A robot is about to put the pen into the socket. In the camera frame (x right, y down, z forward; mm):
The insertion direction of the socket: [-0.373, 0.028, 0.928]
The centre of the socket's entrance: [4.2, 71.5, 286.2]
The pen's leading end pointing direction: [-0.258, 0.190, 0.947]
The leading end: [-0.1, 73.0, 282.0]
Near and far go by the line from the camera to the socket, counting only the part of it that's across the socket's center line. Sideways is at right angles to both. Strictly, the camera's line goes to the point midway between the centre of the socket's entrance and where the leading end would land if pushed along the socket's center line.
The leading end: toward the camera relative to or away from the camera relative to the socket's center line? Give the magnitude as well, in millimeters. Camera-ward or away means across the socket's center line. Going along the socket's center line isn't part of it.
Toward, 4 mm
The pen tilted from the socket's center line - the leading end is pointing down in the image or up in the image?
Down
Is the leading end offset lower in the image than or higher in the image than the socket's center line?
Lower
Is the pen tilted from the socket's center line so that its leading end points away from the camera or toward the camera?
Away
